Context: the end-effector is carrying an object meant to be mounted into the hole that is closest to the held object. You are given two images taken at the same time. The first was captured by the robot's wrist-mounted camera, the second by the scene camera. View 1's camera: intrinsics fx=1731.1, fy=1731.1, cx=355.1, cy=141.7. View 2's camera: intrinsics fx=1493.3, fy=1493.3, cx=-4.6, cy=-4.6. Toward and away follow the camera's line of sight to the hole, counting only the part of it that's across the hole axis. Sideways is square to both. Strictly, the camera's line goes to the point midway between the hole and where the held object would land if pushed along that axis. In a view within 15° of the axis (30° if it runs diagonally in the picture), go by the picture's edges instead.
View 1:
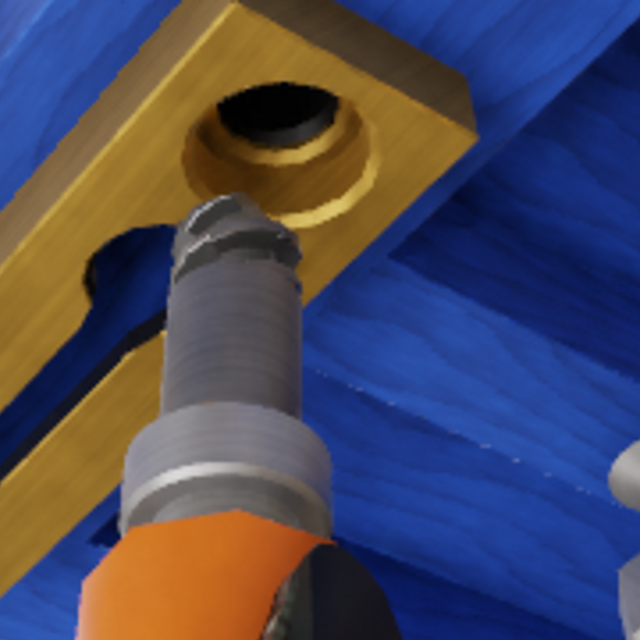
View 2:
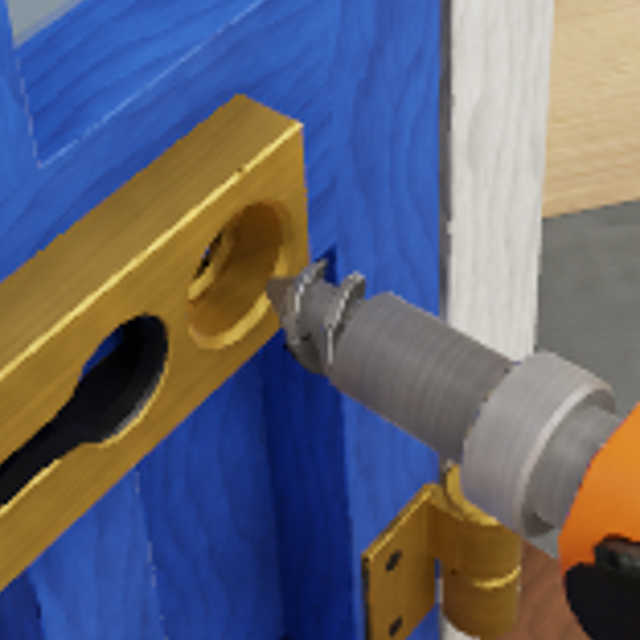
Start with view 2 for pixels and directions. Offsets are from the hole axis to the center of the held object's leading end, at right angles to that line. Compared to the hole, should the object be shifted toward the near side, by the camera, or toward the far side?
Toward the far side, 4.3 mm.

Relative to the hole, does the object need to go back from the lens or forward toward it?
Back from the lens, 4.3 mm.

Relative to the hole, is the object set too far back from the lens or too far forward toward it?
Too far forward toward the lens, 4.3 mm.

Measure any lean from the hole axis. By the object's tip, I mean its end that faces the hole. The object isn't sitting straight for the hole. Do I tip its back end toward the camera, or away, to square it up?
Away
